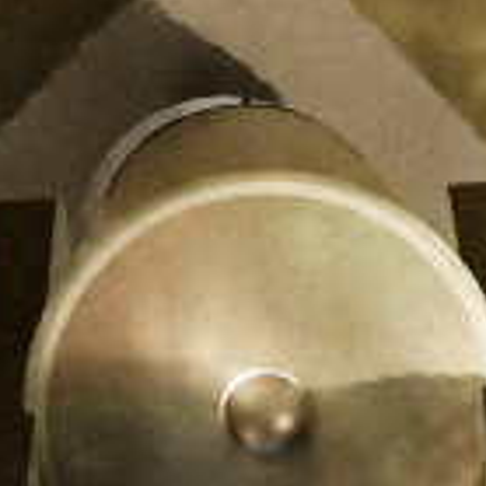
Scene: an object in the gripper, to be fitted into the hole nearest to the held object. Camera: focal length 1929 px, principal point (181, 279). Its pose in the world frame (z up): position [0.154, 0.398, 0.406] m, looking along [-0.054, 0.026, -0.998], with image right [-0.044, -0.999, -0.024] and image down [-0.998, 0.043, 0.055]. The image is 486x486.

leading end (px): (245, 253)
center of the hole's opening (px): (225, 247)
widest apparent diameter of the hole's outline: 302 px
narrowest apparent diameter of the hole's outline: 299 px
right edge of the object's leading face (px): (396, 253)
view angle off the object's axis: 7°
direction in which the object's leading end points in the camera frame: [0.02, -0.14, 0.99]
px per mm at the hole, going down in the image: 9.2
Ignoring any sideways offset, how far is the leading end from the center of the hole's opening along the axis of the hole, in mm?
Can't tell exactly from nearly end-on: about 0 to 21 mm. A side view would help.
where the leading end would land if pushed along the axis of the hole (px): (244, 249)
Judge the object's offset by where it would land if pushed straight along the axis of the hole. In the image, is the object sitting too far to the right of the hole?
Yes
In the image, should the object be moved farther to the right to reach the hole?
No
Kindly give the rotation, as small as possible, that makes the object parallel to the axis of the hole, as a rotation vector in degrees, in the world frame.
[0, 5, 0]
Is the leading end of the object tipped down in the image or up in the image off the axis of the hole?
up
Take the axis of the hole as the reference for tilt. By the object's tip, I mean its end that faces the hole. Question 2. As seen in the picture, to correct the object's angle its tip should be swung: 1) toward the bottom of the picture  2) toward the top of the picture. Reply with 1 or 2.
1
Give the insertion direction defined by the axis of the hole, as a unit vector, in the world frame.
[0.00, 0.00, -1.00]
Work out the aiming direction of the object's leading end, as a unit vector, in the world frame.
[0.08, 0.00, -1.00]
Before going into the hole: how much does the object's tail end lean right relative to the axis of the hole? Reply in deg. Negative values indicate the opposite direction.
0
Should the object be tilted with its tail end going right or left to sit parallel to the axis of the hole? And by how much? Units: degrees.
0°
